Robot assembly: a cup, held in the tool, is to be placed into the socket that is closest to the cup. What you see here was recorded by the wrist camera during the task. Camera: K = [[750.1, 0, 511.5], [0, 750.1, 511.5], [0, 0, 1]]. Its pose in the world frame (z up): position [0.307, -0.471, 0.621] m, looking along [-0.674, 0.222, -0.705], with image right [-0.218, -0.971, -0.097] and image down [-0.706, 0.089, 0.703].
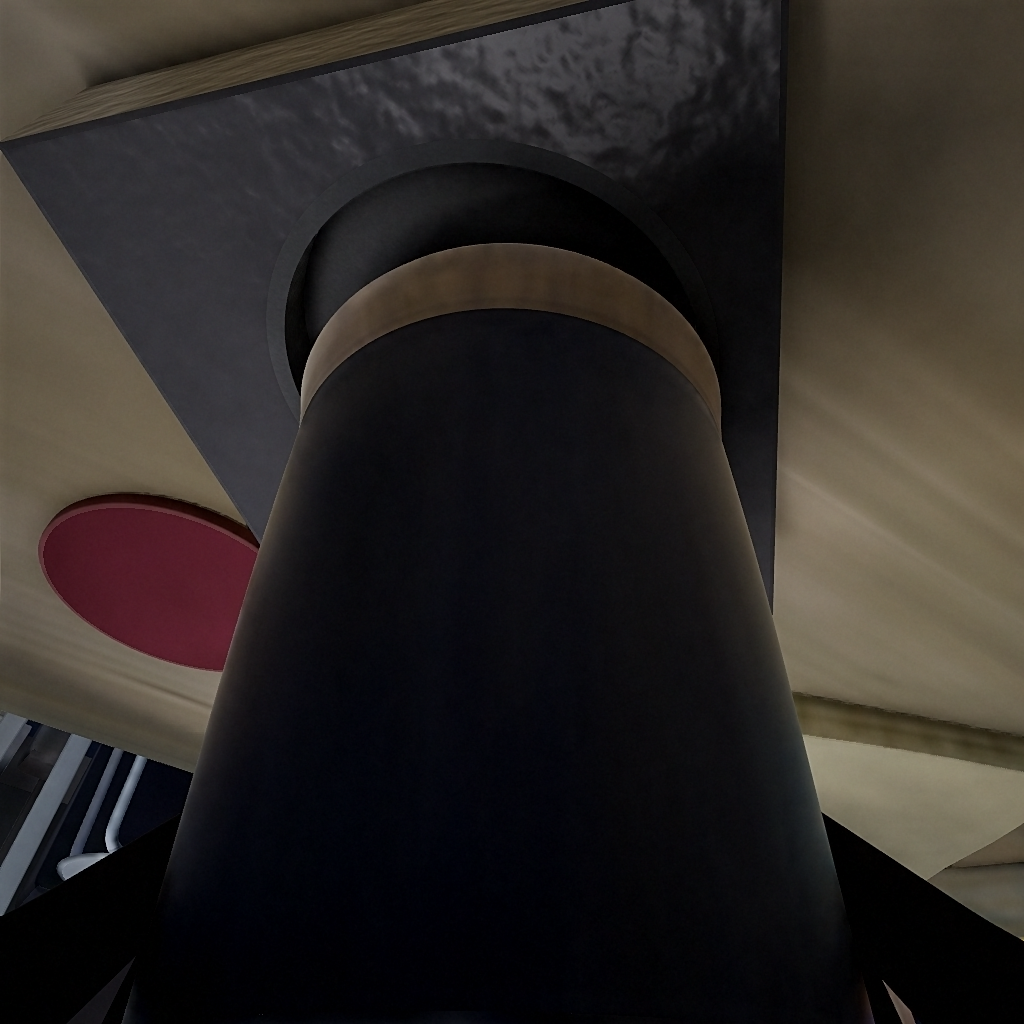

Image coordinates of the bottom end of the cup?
(511, 426)

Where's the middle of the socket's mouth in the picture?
(489, 379)

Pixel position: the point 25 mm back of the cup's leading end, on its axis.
(509, 521)

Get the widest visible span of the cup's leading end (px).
403

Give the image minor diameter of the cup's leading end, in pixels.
309

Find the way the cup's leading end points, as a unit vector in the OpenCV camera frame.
[0.02, -0.76, 0.65]

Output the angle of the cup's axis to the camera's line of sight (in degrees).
43

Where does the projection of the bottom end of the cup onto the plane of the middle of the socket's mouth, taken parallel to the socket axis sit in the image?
(514, 406)

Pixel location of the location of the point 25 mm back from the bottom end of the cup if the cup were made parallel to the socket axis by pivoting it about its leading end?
(497, 513)

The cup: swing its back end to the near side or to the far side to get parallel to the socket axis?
near side

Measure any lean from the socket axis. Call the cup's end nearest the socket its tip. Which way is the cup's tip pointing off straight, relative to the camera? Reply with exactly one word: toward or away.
toward

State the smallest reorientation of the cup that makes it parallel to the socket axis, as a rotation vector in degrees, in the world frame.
[-4, 5, 0]

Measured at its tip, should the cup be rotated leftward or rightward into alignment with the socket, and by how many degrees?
Rightward, 5°

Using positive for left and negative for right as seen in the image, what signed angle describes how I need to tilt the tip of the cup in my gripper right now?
-5°

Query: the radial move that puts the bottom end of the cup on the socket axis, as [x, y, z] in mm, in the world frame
[7.2, 3.5, 0.0]

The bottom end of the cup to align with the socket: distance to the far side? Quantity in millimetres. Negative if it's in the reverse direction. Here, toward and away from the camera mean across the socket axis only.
-5.4

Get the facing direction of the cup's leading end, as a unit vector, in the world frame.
[0.09, 0.06, -0.99]

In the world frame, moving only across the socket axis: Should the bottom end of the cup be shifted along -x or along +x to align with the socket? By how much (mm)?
7.2 mm +x

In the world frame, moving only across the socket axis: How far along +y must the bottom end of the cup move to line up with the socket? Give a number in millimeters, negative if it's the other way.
3.5
